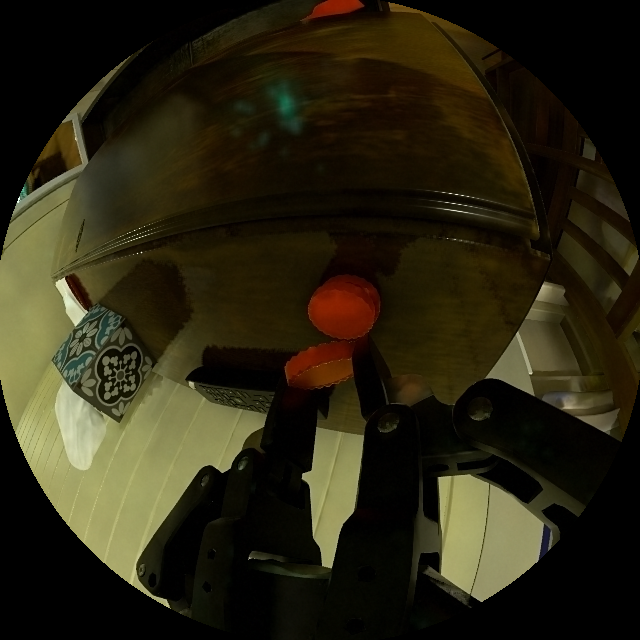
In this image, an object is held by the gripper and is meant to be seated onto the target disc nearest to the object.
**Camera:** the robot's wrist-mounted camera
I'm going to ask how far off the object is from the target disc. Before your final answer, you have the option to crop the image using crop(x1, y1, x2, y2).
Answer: crop(250, 250, 410, 410)
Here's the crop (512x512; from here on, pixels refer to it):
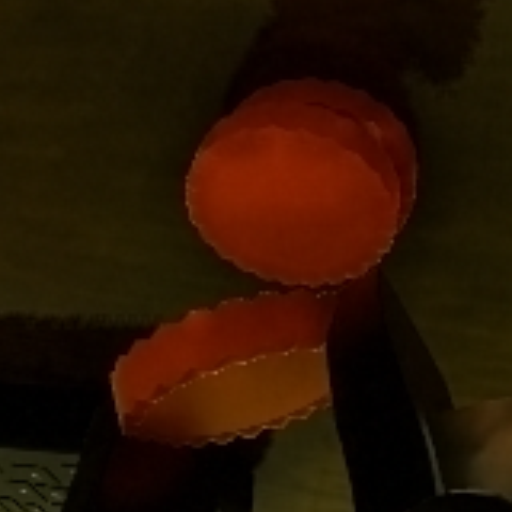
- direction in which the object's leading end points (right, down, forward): [-0.26, -0.81, 0.52]
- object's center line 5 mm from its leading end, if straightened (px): [225, 385]
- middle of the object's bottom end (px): [235, 353]
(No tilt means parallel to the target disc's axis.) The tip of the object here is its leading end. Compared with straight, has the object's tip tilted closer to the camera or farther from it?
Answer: Closer to the camera.
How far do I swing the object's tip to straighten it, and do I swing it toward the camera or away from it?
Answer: 8°, away from the camera
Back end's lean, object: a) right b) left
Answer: a
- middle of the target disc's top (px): [288, 216]
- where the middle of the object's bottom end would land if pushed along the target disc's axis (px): [276, 216]
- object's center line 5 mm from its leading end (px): [246, 389]
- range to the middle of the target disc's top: 10.5 cm
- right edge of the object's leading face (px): [351, 327]
